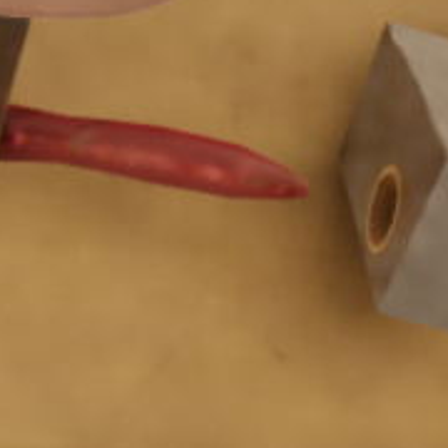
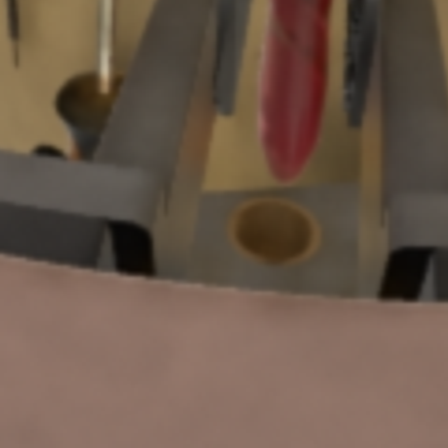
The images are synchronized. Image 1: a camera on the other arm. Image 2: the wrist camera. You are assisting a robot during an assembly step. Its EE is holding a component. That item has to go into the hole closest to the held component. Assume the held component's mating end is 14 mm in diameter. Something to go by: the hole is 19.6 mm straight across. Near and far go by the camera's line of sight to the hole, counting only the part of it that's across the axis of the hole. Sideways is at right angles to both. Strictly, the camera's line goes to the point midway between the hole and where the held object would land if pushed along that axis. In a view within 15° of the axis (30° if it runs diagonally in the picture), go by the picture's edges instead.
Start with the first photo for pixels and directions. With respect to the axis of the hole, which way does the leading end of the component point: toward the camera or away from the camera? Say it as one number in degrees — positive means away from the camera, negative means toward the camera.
10
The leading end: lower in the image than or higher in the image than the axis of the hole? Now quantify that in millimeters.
higher, 0.1 mm
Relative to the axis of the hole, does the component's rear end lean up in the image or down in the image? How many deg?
up, 3 deg
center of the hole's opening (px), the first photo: (382, 209)
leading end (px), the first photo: (304, 189)
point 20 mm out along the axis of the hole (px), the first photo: (297, 188)
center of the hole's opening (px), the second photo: (273, 230)
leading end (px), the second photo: (284, 178)
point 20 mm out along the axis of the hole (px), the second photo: (284, 173)
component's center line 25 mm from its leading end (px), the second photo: (290, 108)
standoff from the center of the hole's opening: 18.3 mm
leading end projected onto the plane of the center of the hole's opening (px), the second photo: (274, 230)
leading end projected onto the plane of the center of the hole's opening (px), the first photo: (382, 208)
